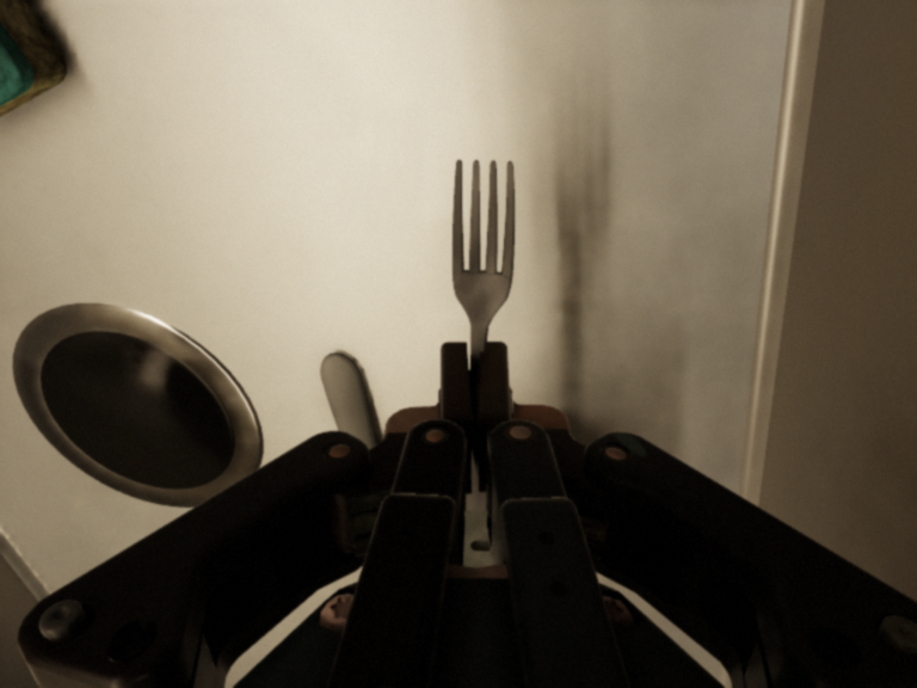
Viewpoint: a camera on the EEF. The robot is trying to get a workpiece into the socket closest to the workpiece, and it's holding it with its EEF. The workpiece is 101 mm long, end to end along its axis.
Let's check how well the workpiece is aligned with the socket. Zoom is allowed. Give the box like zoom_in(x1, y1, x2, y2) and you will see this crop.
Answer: zoom_in(430, 450, 550, 570)
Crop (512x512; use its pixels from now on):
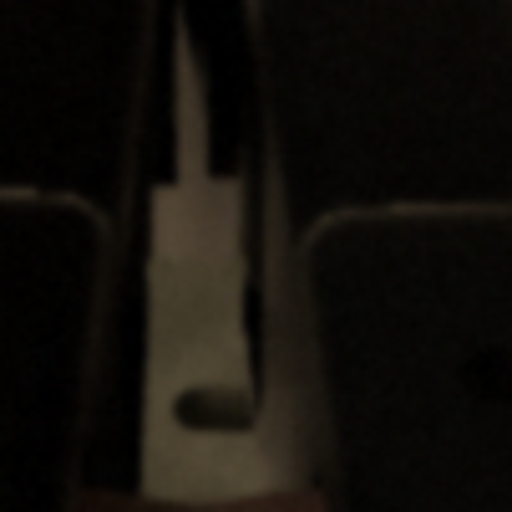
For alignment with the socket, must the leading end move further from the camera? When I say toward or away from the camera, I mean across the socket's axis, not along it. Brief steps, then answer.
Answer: Leading end at (196,256), socket at (227,409)
Gap along the axis ≈ 12.2 mm
Pushed straight in, it lands at (220,377)
Its miss has a component of 32.1 px further from the camera
Scale that way ≈ 11.08 px/mm
Offset = 32.1 / 11.08 = 2.9 mm
=> No
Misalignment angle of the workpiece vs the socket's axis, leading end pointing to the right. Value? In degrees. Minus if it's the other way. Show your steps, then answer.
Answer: Leading end at (196,256)
10 mm back along its center line: (198,143)
If it were straight, that would be at (175,150)
The difference has a component of 24.4 px to the right
At about 14.74 px/mm, that's 24.4 / 14.74 = 1.7 mm
Its rear end leans asin(1.7 / 10) = 10° that way, so its leading end points to the left
=> -10
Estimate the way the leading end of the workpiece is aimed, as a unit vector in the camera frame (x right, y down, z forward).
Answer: [0.00, 0.89, 0.46]
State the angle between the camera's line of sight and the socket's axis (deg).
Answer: 41°
